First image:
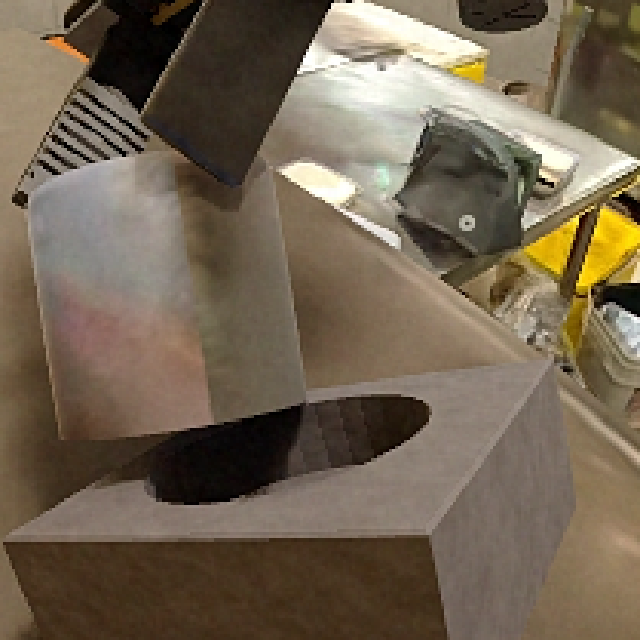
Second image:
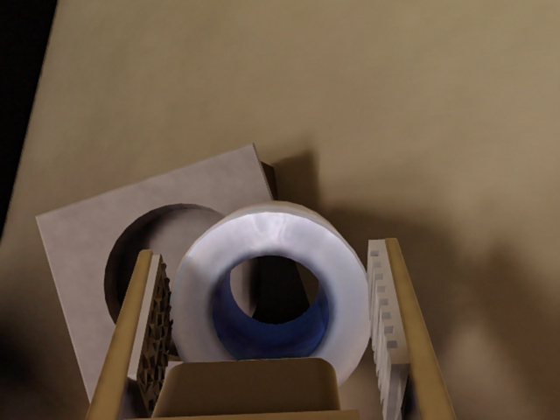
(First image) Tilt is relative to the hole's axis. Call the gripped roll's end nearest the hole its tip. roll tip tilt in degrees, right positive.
-8.0
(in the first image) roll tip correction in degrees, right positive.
8.0
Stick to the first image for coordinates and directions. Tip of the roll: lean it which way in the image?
Right
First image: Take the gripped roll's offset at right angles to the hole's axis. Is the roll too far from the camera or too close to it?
Too far from the camera, by 27.9 mm.
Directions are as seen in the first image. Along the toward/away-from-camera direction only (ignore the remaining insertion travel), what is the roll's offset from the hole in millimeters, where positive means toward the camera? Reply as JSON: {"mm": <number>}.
{"mm": -27.9}
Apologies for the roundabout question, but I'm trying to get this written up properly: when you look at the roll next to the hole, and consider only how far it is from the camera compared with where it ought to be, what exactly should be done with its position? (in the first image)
Move it closer to the camera
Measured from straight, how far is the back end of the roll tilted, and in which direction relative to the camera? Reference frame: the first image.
6.2°, away from the camera
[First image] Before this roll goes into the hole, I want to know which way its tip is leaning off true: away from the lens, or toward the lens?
Toward the lens
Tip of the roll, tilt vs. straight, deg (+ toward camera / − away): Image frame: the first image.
6.2°
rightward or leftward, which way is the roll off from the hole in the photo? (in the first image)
leftward
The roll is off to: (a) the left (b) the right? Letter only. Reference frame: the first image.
a
